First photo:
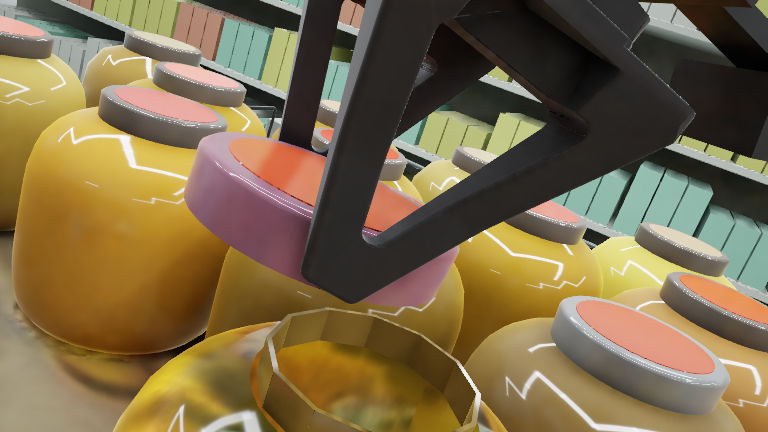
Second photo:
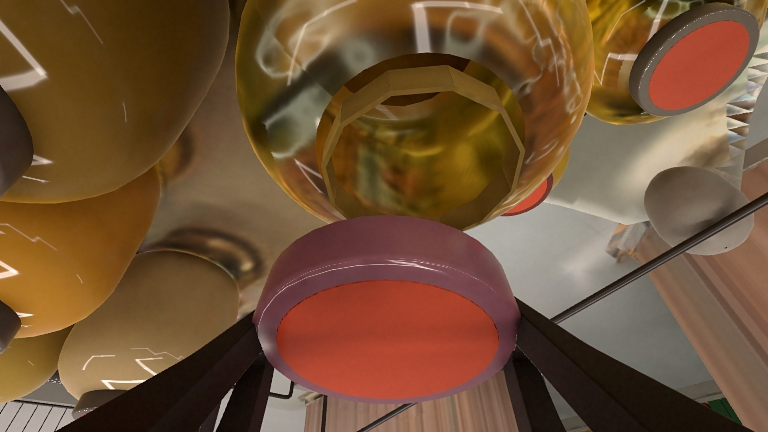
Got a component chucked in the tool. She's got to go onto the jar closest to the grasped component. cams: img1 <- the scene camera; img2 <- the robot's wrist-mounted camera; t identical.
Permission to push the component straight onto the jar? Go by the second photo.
Not yet. Tilt the component's back end 6° away from the camera, pivoting on its leading end. Move the component 14 mm right and 23 mm towards the camera. Then guide it straight on.
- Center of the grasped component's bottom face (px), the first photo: (315,235)
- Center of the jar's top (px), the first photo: (375,366)
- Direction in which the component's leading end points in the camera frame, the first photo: [-0.40, 0.89, 0.22]
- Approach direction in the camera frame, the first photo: [-0.31, 0.91, 0.29]
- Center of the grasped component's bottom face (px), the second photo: (387,305)
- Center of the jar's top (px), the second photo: (422,179)
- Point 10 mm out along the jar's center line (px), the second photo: (425,202)
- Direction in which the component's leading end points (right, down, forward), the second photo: [0.01, -0.64, 0.76]
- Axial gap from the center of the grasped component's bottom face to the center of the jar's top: 29 mm
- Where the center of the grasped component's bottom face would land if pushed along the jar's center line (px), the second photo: (384,232)
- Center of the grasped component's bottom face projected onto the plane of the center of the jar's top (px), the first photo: (286,328)
